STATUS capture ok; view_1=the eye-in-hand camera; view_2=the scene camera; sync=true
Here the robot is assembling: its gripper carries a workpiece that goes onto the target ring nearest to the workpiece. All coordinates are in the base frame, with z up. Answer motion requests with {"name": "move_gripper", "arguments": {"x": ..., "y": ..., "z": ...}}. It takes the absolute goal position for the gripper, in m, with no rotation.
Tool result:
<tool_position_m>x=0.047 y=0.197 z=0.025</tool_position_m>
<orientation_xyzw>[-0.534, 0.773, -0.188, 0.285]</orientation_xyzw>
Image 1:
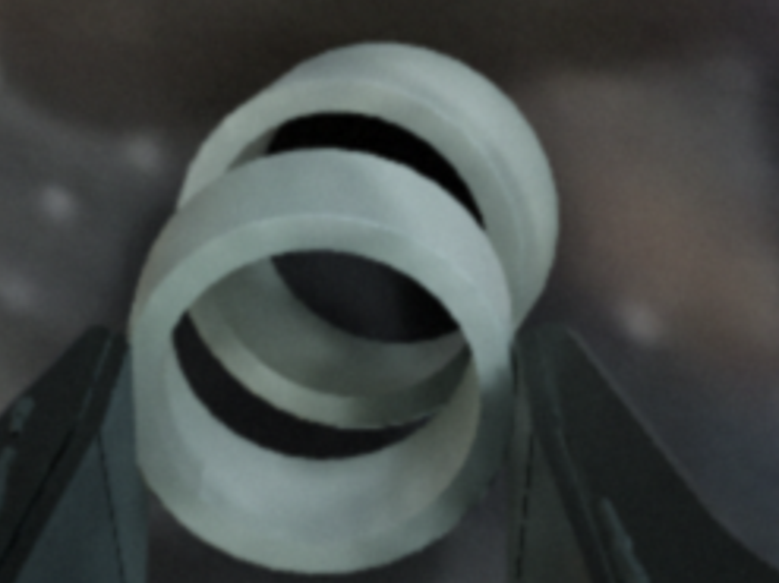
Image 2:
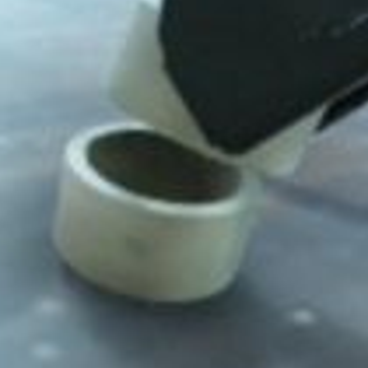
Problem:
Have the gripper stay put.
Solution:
{"name": "move_gripper", "arguments": {"x": 0.047, "y": 0.197, "z": 0.025}}
